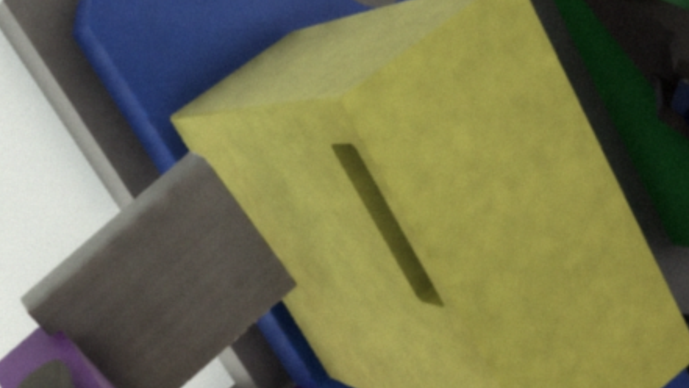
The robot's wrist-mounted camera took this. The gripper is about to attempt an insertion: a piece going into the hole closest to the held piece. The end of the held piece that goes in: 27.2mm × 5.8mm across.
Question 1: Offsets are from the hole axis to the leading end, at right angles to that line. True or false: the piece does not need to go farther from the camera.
True
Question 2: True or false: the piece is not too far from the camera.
False
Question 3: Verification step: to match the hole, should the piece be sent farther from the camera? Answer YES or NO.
NO
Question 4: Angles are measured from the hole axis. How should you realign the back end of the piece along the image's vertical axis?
Tilt it up
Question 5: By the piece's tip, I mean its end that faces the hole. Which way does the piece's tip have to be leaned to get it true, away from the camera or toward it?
Away
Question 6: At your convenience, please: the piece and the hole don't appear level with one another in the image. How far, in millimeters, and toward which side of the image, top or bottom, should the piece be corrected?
Toward the bottom, 14 mm
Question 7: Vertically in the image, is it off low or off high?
High
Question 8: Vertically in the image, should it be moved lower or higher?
Lower
